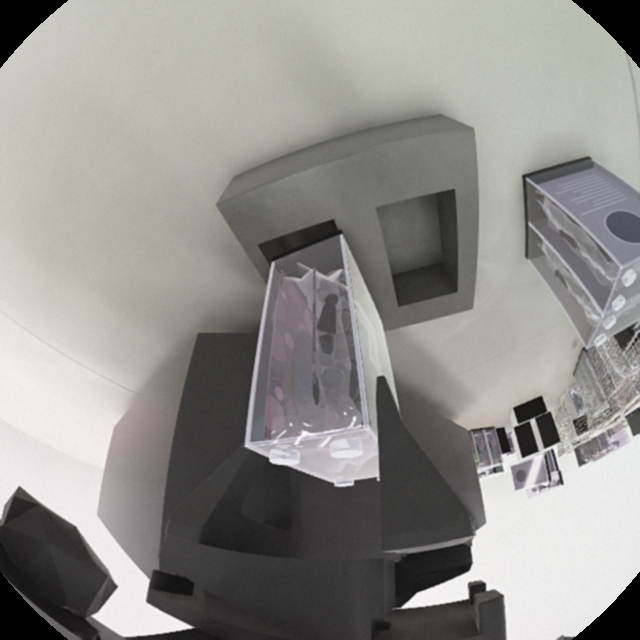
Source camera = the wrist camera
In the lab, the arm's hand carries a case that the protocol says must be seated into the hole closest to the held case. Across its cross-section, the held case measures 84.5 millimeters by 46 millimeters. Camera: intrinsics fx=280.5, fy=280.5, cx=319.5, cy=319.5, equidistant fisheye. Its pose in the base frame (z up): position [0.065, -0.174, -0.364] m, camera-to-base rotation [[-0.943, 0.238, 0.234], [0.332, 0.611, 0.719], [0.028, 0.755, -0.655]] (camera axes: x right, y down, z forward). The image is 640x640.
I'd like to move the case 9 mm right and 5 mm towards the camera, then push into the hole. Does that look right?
Not yet. That move goes the wrong way. Turn the case 5° clockwise, as seen from its tail end. Shift the case 9 mm left and 5 mm towards the camera. Then push it straight in.

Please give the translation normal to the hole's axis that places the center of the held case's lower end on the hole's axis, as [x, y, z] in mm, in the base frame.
[7.4, -7.6, 0.0]

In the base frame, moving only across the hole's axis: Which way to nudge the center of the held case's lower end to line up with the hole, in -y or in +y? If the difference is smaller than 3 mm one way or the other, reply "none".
-y

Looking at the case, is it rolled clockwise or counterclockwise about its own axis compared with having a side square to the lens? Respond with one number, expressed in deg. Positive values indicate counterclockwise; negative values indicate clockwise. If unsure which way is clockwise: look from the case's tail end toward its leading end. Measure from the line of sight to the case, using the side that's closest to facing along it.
+19

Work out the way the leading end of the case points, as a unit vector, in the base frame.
[0.00, 0.03, -1.00]

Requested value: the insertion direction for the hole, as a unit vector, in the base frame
[0.00, 0.00, -1.00]

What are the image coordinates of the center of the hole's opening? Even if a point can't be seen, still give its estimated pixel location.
(319, 283)

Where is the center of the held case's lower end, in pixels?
(333, 291)

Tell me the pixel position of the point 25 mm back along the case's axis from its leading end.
(335, 317)

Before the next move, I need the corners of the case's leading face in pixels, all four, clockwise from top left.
(272, 257), (341, 229), (381, 319), (326, 335)

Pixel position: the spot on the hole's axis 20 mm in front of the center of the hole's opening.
(319, 304)

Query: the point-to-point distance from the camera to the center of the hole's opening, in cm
19.1 cm

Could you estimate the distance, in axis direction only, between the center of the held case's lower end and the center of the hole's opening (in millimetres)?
3

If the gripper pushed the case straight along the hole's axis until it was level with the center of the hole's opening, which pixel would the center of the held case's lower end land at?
(332, 288)

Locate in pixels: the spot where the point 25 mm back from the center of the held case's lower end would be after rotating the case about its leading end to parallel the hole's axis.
(335, 318)
